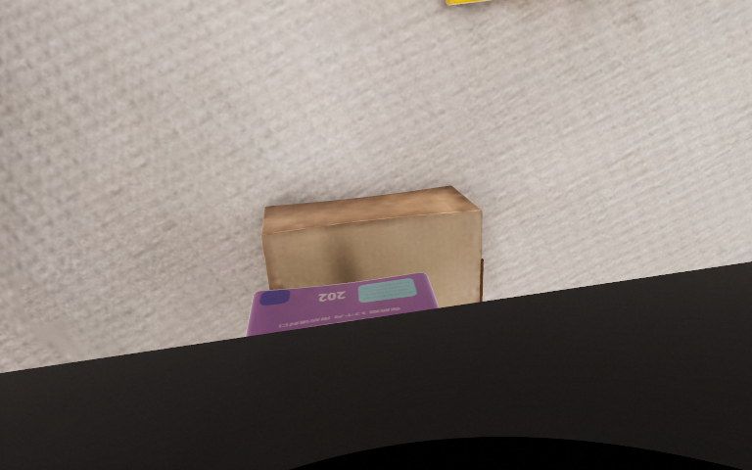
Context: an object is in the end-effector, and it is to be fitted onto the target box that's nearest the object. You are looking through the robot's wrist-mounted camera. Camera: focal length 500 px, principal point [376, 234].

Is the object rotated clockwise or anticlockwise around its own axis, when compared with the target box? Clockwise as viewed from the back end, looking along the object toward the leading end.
Anticlockwise
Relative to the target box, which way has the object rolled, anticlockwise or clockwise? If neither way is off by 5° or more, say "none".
none
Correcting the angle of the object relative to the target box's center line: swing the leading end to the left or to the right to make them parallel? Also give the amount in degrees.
4° left
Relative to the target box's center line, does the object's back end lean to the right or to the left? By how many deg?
4° left
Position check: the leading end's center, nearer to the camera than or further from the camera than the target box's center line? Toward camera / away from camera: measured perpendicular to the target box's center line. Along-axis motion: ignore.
Nearer
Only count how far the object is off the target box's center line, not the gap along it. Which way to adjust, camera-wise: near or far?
Far.
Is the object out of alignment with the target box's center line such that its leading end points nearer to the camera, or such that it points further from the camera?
Nearer
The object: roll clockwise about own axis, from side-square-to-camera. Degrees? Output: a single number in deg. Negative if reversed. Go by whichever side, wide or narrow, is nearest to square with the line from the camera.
-6
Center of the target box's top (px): [380, 299]
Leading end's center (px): [350, 339]
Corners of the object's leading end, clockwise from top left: [253, 289], [425, 264], [436, 382], [284, 405]
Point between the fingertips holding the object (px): [350, 369]
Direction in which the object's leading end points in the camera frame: [-0.08, -0.42, 0.91]
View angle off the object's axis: 36°
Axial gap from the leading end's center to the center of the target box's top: 5.68 cm
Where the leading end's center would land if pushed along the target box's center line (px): [340, 281]
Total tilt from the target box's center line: 6°
